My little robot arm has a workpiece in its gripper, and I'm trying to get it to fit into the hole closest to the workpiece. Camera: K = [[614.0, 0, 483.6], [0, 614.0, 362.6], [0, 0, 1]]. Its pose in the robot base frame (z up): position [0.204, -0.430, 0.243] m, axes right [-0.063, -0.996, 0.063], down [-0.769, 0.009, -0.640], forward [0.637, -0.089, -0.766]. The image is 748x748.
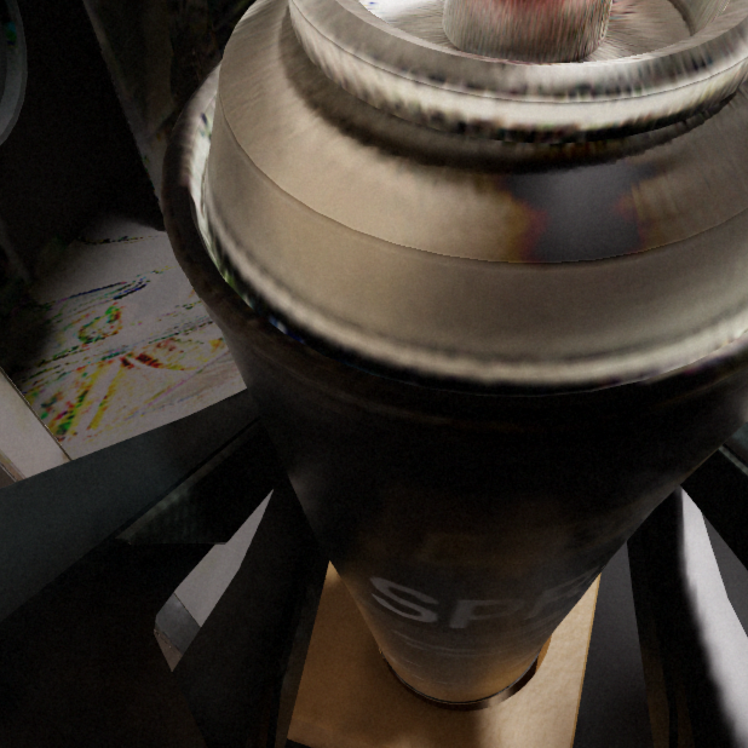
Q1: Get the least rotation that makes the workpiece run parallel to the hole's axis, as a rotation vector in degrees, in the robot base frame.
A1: [1, 7, 0]

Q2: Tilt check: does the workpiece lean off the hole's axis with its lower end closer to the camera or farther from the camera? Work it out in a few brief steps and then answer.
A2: Lower end at [462, 602]
50 mm back along its center line: [468, 553]
If it were straight, that would be at [469, 529]
The difference has a component of 23.6 px closer to the camera
At about 4.12 px/mm, that's 23.6 / 4.12 = 5.7 mm
Its top leans asin(5.7 / 50) = 7° that way, so its lower end points farther from the camera
Answer: farther

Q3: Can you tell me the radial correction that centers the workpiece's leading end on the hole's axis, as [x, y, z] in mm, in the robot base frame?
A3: [-0.9, -0.7, 0.0]

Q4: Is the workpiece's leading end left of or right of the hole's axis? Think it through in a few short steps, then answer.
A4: Lower end at [462, 602], hole at [464, 608]
Gap along the axis ≈ 2.8 mm
Pushed straight in, it lands at [461, 605]
Its miss has a component of 2.9 px left
Scale that way ≈ 3.34 px/mm
Offset = 2.9 / 3.34 = 0.9 mm
Answer: left
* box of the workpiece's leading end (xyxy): [372, 515, 549, 704]
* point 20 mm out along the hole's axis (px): [467, 583]
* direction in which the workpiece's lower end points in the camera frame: [-0.06, 0.55, 0.83]
